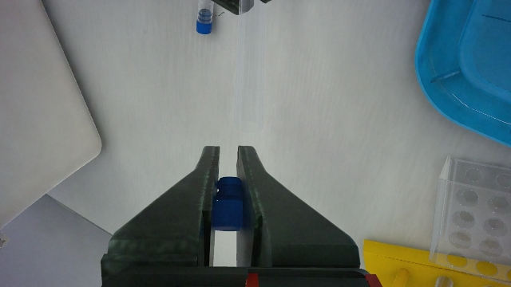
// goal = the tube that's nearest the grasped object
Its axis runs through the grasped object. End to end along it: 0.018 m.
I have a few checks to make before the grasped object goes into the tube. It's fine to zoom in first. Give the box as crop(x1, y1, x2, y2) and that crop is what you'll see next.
crop(120, 70, 300, 250)
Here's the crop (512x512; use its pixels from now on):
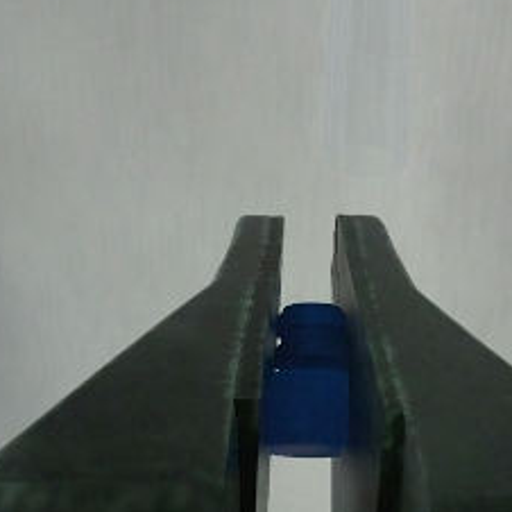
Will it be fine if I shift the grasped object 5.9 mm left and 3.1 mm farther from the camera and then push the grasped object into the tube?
Not yet. That move goes the wrong way. Move the grasped object 5.9 mm right and 3.1 mm farther from the camera. Then push it straight in.
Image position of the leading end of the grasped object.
(313, 310)
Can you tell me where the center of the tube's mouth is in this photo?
(364, 159)
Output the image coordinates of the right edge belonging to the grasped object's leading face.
(352, 310)
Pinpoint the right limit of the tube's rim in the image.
(402, 161)
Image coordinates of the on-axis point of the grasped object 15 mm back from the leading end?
(310, 428)
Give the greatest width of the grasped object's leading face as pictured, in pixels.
79 px
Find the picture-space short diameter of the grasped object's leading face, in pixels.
21 px
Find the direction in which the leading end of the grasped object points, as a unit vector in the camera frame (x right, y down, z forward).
[0.00, -0.94, 0.34]
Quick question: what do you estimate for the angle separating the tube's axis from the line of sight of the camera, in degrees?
66 degrees
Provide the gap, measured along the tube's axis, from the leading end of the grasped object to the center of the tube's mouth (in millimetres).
22.6 mm
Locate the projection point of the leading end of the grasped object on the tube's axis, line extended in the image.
(358, 318)
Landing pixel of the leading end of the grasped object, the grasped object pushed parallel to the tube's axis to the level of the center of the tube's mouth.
(321, 148)
